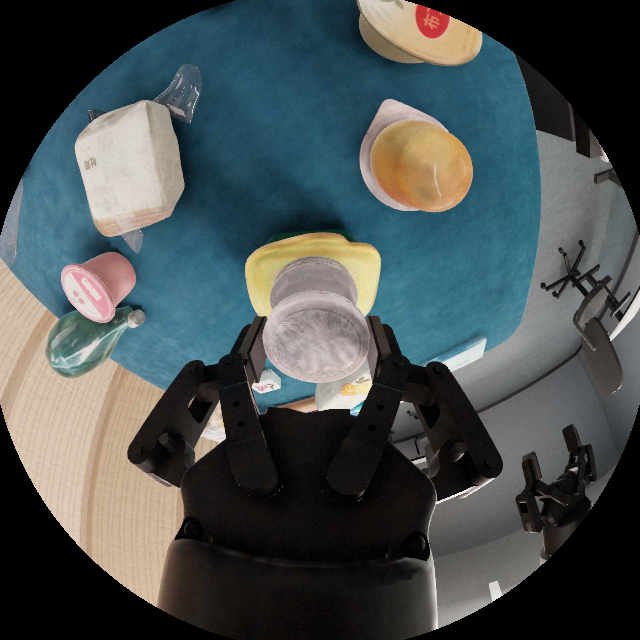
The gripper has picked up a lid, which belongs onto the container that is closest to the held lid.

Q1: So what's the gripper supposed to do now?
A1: Tilt the lid's back end 5.4 degrees right and 14.4 degrees farther from the camera, pivoting on its leading end. Then guide it straight on.

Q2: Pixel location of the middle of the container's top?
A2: (315, 309)

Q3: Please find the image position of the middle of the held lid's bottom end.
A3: (316, 337)

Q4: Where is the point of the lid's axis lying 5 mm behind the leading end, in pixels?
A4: (316, 342)

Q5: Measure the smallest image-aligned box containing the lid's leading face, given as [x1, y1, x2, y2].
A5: [265, 290, 368, 372]

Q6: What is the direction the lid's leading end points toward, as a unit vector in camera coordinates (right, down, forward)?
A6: [0.03, -0.54, 0.84]

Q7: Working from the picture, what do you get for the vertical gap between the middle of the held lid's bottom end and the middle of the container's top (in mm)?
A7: 24.5

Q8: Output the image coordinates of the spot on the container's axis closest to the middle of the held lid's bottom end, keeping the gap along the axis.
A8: (317, 337)

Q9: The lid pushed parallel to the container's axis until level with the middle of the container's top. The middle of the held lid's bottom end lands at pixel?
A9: (314, 308)
